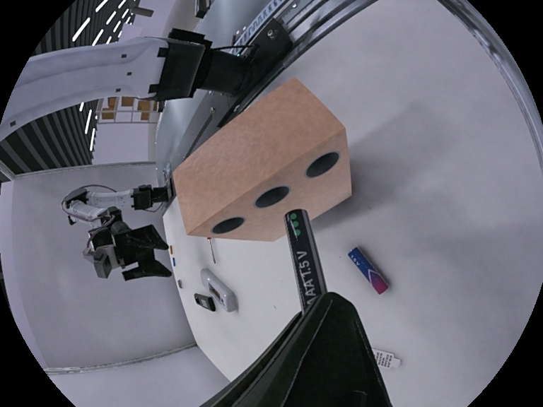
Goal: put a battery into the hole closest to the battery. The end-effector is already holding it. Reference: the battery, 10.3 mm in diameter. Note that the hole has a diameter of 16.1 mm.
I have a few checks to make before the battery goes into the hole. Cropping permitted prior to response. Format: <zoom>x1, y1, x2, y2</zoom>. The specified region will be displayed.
<zoom>220, 160, 370, 310</zoom>
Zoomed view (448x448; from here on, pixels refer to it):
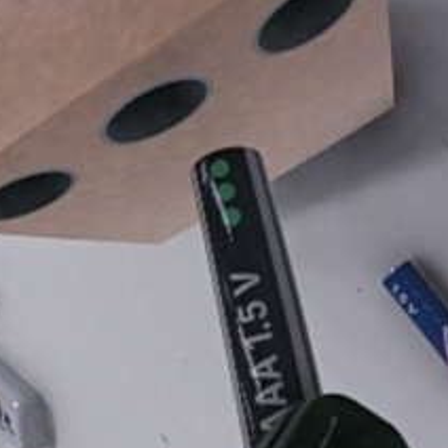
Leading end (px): [226, 163]
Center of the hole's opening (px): [157, 112]
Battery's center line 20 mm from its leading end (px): [257, 299]
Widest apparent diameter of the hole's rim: 111 px
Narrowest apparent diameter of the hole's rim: 44 px
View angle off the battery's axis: 61 degrees
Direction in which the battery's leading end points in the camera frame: [-0.14, -0.82, 0.55]
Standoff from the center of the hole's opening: 11.5 mm
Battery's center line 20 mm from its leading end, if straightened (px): [293, 291]
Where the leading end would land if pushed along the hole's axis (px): [190, 96]
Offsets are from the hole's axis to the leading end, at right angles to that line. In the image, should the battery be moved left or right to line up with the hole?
Left
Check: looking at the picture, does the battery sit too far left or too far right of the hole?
Too far right
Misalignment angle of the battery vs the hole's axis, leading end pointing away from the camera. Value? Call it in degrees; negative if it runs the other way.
14
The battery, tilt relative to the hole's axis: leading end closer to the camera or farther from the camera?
Farther
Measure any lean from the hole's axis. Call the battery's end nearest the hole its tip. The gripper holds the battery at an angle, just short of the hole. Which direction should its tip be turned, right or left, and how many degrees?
Left, 13 degrees
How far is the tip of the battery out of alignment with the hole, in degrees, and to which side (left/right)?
13 degrees, right
